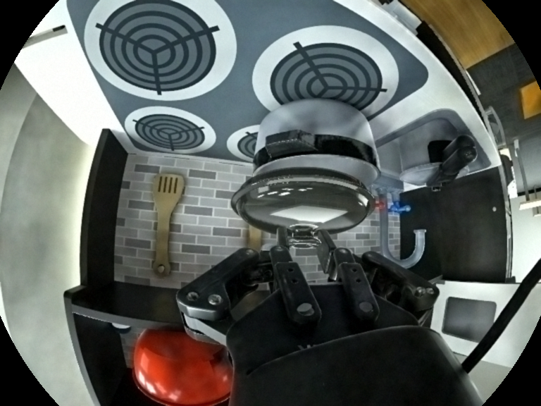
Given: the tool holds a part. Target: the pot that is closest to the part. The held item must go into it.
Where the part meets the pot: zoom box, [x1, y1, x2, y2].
[160, 30, 440, 310]
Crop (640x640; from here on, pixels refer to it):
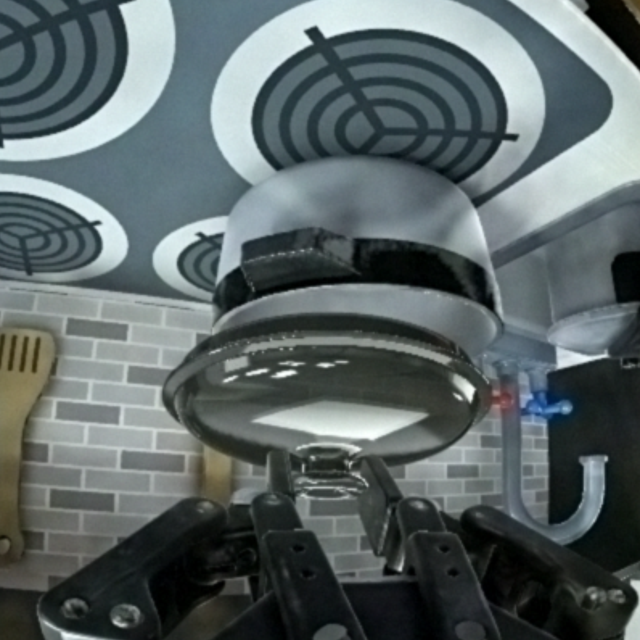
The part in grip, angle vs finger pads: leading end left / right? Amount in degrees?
0 degrees
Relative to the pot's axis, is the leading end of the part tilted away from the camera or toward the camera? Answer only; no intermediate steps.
Away
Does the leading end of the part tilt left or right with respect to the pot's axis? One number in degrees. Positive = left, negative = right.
1
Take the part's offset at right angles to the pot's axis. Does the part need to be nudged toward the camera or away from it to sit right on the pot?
Away from it
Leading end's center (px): [327, 391]
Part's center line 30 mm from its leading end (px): [326, 468]
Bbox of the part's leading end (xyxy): [179, 311, 474, 435]
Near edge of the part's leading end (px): [319, 310]
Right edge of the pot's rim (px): [490, 345]
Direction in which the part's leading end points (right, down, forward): [0.06, -0.92, 0.38]
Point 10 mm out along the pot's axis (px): [357, 367]
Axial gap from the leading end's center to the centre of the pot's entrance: 23.4 mm
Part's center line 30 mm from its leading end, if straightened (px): [326, 470]
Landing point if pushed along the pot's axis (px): [327, 332]
